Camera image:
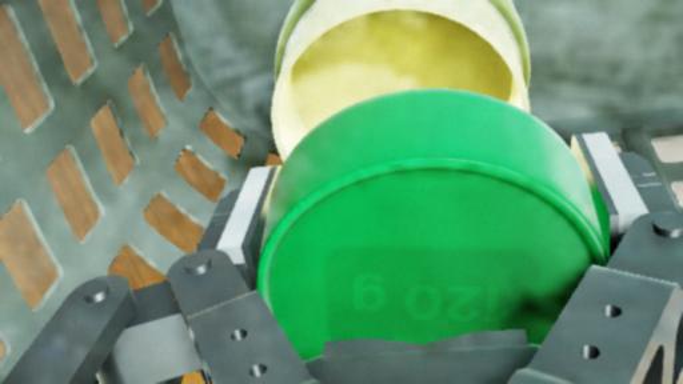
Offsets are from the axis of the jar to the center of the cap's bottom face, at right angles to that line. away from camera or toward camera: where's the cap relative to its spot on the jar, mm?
away from camera, 9.9 mm
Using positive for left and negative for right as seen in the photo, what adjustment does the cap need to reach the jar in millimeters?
+6.5 mm
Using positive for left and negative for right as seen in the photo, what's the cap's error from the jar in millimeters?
-6.5 mm
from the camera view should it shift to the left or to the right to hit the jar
to the left
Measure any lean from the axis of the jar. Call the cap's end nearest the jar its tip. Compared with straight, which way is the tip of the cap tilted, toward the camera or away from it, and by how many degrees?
Toward the camera, 2°
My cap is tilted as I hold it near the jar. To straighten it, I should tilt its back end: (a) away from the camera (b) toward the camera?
b
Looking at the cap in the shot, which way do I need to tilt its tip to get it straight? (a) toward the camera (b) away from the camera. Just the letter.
b
